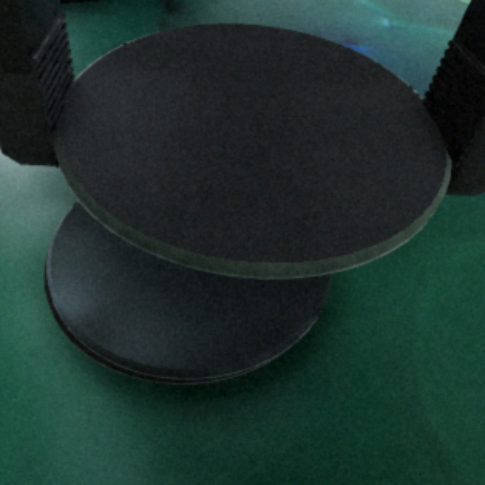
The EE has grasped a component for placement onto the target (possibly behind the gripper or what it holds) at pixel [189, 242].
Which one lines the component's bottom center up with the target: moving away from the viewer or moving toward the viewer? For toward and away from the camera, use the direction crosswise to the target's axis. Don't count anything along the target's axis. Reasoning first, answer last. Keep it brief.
Bottom at [247, 124], target at [189, 242]
Gap along the axis ≈ 32.0 mm
Pushed straight on, it lands at [231, 252]
Its miss has a component of 6.4 px toward the viewer
Scale that way ≈ 3.25 px/mm
Offset = 6.4 / 3.25 = 2.0 mm
Answer: Away
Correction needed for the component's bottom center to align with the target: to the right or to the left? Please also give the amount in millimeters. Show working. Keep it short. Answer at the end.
Bottom at [247, 124], target at [189, 242]
Gap along the axis ≈ 32.0 mm
Pushed straight on, it lands at [231, 252]
Its miss has a component of 43.2 px to the right
Scale that way ≈ 4.47 px/mm
Offset = 43.2 / 4.47 = 9.7 mm
Answer: Left, 9.7 mm
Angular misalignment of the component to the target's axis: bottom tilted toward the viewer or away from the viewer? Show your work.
Bottom at [247, 124]
10 mm back along its center line: [256, 69]
If it were straight, that would be at [254, 66]
The difference has a component of 2.6 px toward the viewer
At about 2.92 px/mm, that's 2.6 / 2.92 = 0.9 mm
Its rear end leans asin(0.9 / 10) = 5° that way, so its bottom points away from the viewer
Answer: Away
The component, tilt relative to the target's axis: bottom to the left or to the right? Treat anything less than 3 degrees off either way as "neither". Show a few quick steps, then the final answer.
Bottom at [247, 124]
10 mm back along its center line: [256, 69]
If it were straight, that would be at [254, 66]
The difference has a component of 1.7 px to the right
At about 6.62 px/mm, that's 1.7 / 6.62 = 0.3 mm
Its rear end leans asin(0.3 / 10) = 2° that way, so its bottom points to the left
Answer: neither
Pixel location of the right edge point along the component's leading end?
[438, 138]
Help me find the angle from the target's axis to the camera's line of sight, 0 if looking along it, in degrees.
44 degrees
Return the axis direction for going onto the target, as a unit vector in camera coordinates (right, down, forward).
[-0.01, 0.69, 0.72]
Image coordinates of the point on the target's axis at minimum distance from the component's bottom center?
[191, 115]
